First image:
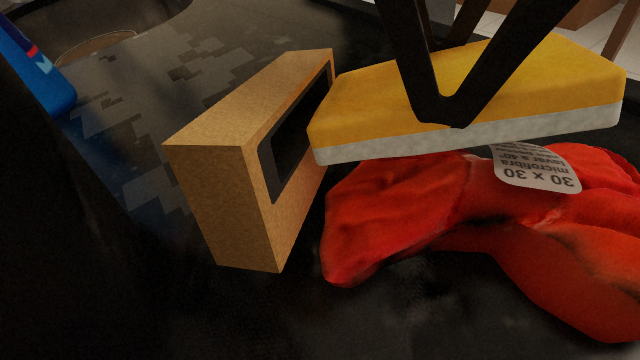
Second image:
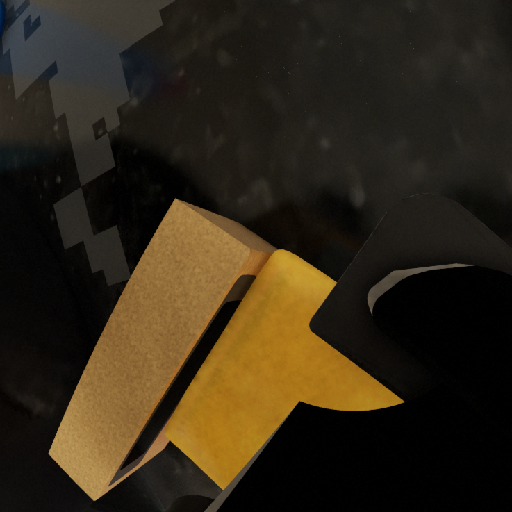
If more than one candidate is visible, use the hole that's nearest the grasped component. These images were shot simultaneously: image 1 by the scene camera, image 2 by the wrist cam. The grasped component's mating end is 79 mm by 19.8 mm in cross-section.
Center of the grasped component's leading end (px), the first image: [328, 114]
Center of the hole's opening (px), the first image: [307, 117]
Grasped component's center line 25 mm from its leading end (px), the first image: [376, 104]
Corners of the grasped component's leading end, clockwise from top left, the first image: [336, 74], [344, 104], [316, 168], [302, 128]
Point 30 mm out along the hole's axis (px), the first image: [374, 116]
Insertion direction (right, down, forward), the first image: [-0.96, -0.04, 0.28]
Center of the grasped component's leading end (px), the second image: [224, 346]
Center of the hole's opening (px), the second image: [177, 392]
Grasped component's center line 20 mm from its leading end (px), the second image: [267, 381]
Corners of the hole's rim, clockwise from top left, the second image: [225, 302], [247, 298], [145, 452], [117, 472]
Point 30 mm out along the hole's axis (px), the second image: [243, 446]
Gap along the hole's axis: 3 mm
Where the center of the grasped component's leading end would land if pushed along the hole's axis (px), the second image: [217, 340]
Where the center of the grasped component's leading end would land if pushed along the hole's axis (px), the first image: [322, 114]
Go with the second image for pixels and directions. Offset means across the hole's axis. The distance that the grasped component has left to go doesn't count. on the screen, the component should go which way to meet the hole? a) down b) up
a
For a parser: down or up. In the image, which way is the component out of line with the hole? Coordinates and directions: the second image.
up
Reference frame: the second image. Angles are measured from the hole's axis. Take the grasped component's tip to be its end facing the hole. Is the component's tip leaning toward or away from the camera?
It's leaning away from the camera.
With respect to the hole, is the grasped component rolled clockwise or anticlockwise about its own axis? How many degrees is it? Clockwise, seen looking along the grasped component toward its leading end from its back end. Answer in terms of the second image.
Clockwise, 1 degree
